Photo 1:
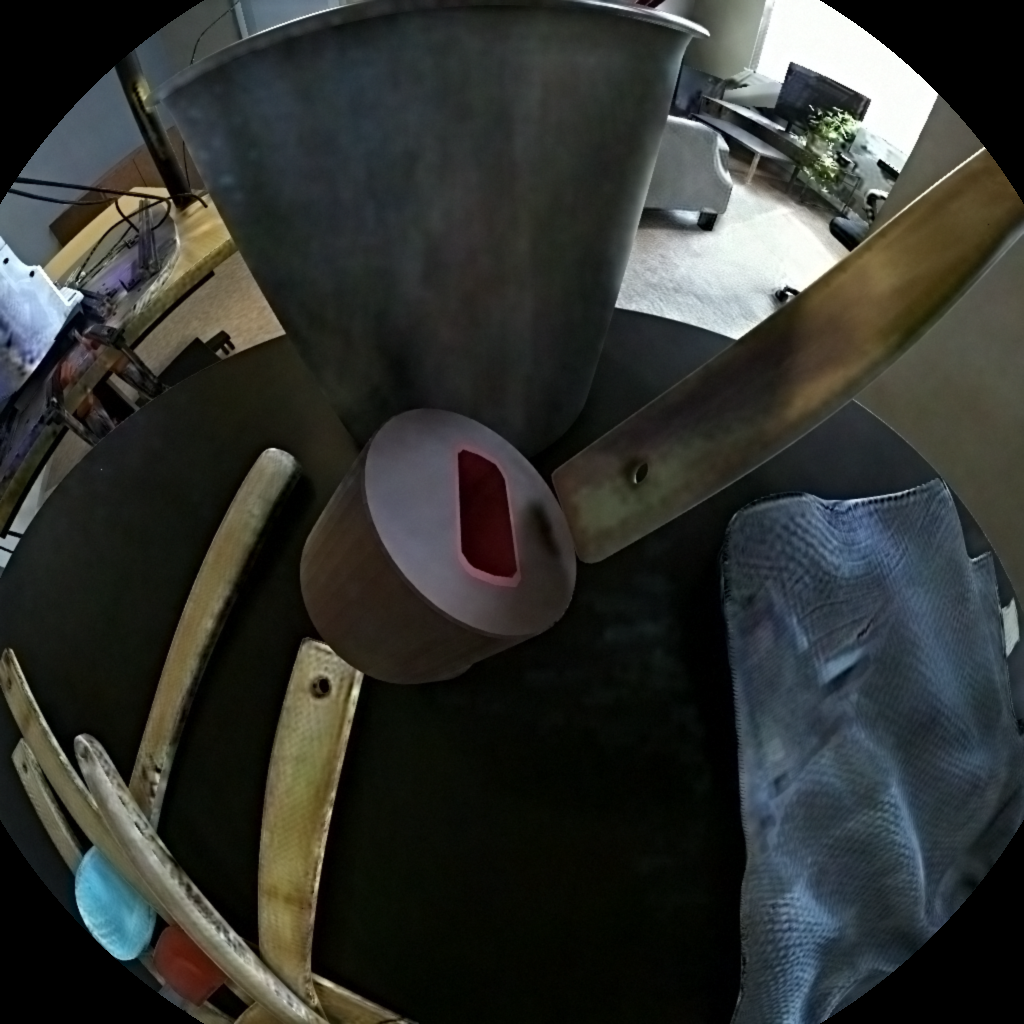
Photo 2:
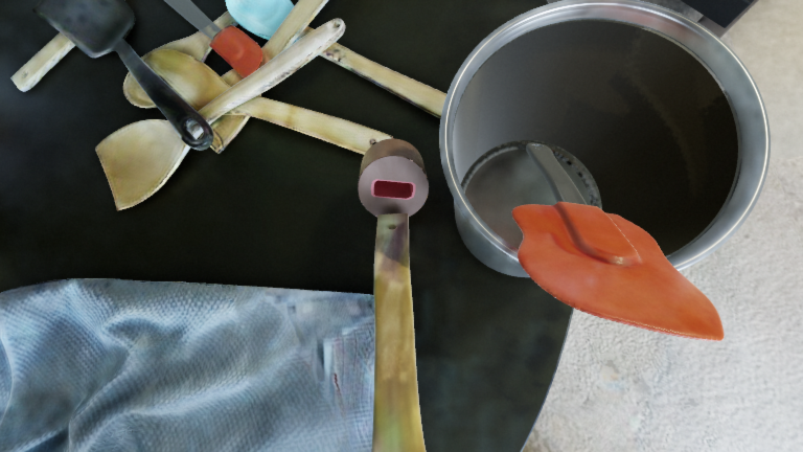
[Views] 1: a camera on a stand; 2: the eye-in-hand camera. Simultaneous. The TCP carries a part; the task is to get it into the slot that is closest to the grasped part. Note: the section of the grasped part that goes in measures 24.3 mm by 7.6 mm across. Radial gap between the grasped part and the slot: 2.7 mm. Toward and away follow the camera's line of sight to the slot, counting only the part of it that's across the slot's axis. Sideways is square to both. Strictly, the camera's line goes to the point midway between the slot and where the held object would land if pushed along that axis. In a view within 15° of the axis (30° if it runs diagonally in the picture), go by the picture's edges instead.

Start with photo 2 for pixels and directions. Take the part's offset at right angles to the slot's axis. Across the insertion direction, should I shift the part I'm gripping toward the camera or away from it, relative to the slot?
I should shift it toward the camera.
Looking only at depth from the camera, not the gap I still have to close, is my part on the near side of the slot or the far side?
It's on the far side.
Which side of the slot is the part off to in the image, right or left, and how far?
Left, 1 mm
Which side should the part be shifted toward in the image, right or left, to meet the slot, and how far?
Right, 1 mm
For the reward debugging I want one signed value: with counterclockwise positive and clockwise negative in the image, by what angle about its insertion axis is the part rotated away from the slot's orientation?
10°
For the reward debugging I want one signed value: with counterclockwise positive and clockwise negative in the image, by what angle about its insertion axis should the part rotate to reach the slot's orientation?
-10°
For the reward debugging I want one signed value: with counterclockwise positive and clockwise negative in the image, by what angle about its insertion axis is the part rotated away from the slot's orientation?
10°
